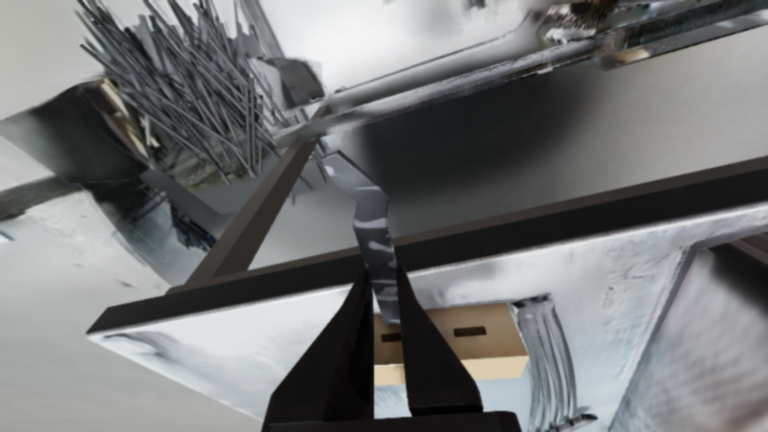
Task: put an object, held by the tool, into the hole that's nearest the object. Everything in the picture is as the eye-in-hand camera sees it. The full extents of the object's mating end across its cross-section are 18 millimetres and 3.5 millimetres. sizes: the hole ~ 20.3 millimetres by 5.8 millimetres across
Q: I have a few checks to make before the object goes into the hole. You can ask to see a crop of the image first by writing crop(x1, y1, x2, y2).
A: crop(360, 240, 480, 360)
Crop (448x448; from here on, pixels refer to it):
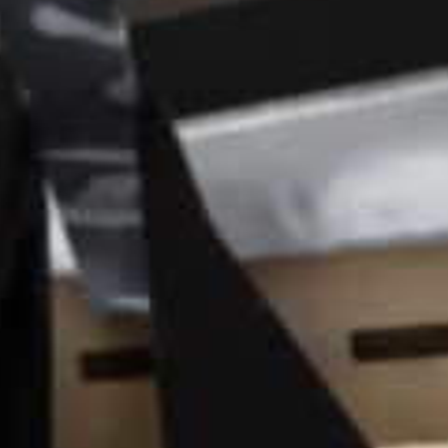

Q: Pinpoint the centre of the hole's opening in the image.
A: [135, 363]

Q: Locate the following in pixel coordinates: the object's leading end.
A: [138, 307]

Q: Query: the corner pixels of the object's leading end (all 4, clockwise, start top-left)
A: [92, 296], [187, 300], [186, 318], [90, 314]

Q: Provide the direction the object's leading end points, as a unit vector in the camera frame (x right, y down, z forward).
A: [0.18, 0.78, 0.60]

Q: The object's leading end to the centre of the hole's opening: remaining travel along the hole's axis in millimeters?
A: 0.8 mm

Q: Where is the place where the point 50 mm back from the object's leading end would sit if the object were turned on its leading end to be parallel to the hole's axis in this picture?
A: [95, 135]

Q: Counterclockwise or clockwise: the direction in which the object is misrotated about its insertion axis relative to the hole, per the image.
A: clockwise

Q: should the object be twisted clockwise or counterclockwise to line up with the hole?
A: counterclockwise

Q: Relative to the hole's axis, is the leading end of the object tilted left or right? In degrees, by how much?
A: right, 1°

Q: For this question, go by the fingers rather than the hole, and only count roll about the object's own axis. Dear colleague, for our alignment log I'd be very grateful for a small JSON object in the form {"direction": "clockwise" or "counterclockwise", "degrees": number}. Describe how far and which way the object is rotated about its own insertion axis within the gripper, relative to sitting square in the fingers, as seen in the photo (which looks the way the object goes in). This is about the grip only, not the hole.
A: {"direction": "clockwise", "degrees": 9}

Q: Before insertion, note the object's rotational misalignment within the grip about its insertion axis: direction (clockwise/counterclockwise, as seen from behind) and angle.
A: Clockwise, 9°

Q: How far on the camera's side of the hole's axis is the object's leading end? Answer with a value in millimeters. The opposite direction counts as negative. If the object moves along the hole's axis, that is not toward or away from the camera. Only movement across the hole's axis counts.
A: -9.5

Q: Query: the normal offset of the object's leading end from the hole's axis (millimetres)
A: 10.0 mm

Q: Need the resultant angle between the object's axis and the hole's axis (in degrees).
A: 1°
